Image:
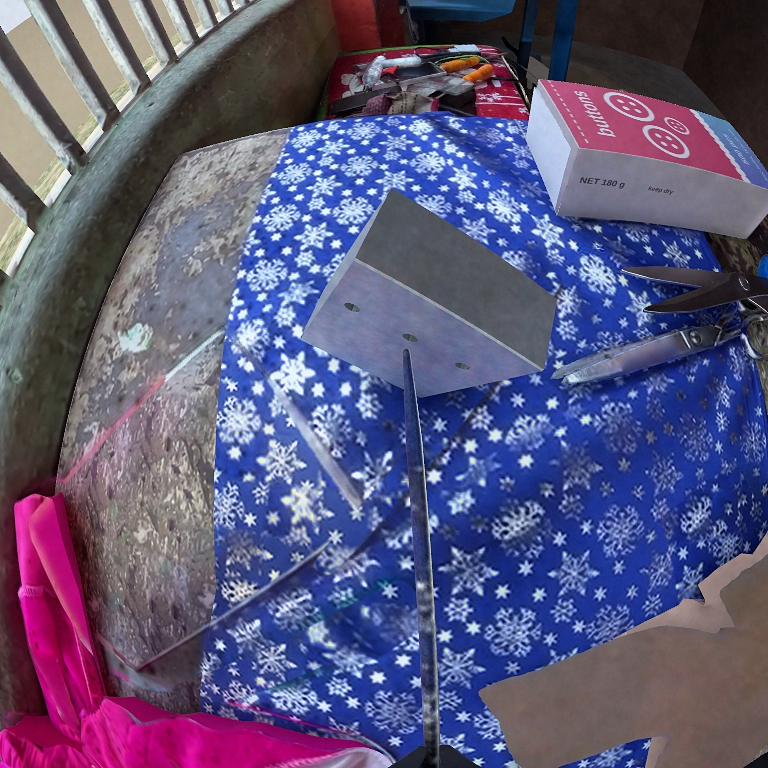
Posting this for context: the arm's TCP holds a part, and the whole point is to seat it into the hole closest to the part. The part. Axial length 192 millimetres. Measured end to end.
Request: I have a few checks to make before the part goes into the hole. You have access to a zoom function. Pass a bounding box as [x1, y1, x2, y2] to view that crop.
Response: [310, 320, 440, 450]
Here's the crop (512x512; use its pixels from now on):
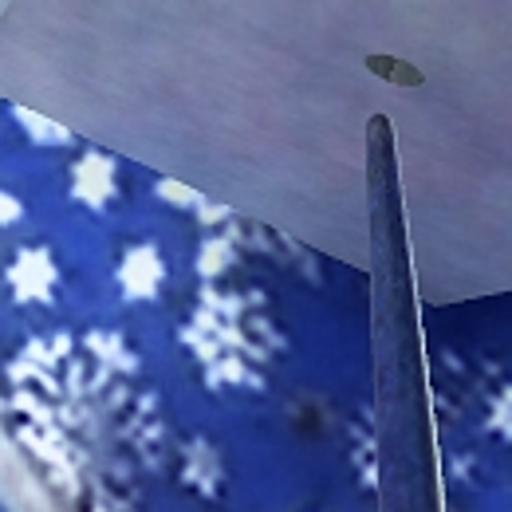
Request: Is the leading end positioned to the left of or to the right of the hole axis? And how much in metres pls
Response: 0.0001 m left
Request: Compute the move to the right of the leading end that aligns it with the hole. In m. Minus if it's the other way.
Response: 0.0001
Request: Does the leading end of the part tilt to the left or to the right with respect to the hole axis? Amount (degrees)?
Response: 22.2° left
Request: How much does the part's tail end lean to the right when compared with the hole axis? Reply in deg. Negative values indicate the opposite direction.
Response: 22.2
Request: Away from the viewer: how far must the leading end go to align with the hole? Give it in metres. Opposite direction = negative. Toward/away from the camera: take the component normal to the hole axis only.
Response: 0.0002
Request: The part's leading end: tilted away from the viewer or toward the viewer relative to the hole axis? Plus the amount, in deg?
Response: 10.2° away
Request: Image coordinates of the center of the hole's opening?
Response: (394, 70)
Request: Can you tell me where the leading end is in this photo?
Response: (378, 111)
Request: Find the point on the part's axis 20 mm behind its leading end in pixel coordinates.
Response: (398, 345)
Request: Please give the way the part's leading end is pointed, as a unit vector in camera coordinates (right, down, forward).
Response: [-0.05, -0.91, 0.41]
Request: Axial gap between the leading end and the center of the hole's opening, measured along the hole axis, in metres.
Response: 0.0040 m
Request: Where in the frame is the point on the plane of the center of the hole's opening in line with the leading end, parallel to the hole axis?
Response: (394, 69)
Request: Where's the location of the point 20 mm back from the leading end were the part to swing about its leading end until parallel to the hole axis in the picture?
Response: (292, 339)
